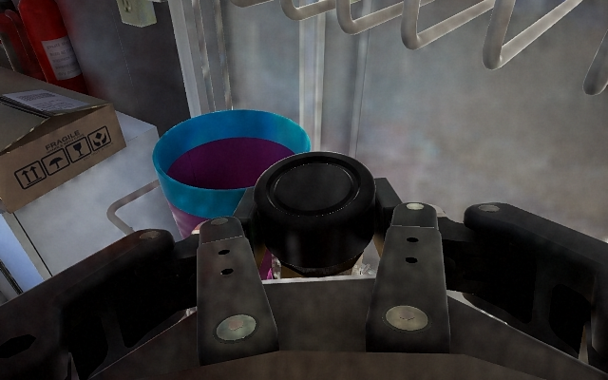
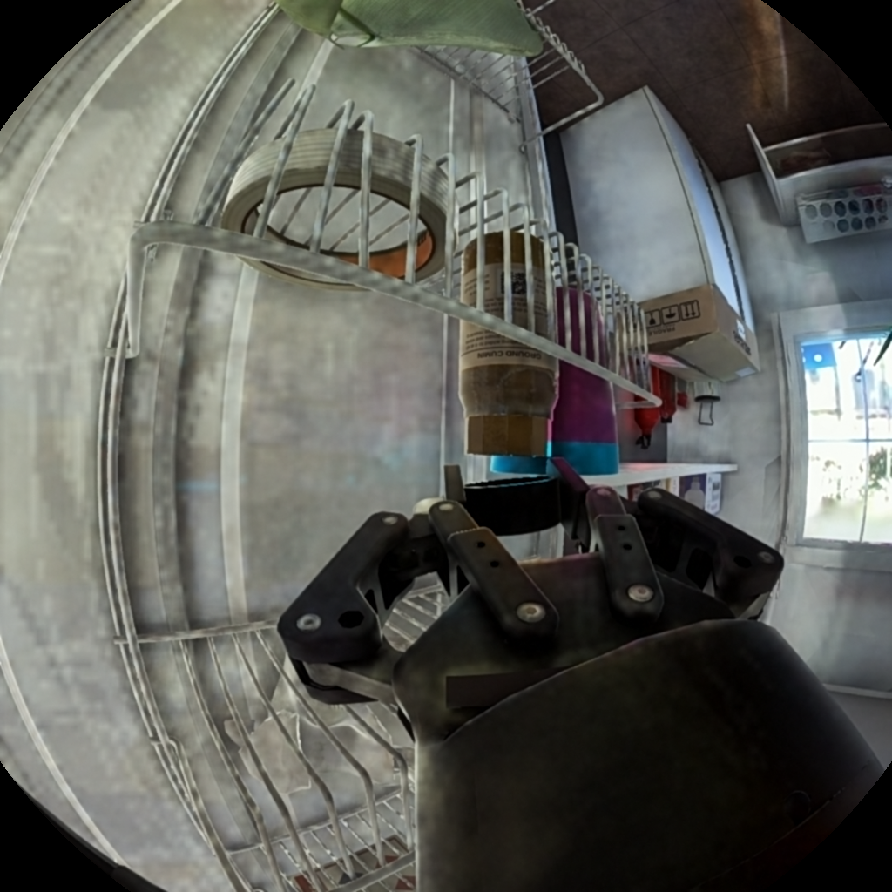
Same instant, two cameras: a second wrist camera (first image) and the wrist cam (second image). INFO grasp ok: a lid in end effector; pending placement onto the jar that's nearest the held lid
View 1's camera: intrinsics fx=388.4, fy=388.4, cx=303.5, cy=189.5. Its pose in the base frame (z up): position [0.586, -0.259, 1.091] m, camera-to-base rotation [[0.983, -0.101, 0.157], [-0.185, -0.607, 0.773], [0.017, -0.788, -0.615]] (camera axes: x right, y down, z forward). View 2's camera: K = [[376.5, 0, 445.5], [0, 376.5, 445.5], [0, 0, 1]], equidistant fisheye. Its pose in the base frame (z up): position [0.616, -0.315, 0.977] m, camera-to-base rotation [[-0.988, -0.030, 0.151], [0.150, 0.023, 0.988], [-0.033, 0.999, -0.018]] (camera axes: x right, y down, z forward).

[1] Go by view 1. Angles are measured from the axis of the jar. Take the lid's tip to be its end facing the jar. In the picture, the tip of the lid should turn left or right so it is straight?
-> left

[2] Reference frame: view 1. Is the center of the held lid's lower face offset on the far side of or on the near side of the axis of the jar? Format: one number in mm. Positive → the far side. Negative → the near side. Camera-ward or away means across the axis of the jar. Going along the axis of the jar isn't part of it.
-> -2

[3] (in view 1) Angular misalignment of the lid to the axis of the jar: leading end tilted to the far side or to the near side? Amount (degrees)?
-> Far side, 2°

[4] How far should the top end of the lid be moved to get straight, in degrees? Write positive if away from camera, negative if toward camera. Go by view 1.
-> +2°
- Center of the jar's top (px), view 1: (317, 240)
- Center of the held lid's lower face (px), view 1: (317, 223)
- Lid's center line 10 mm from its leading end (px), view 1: (315, 204)
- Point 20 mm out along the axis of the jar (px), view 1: (319, 202)
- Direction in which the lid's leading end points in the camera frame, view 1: [0.11, 0.77, 0.63]
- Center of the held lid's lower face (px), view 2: (508, 481)
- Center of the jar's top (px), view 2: (507, 456)
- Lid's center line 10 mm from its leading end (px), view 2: (510, 504)
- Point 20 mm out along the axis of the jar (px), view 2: (506, 501)
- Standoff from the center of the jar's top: 11 mm
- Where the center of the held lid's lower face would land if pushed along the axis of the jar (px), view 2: (509, 456)
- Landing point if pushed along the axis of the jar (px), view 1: (316, 244)
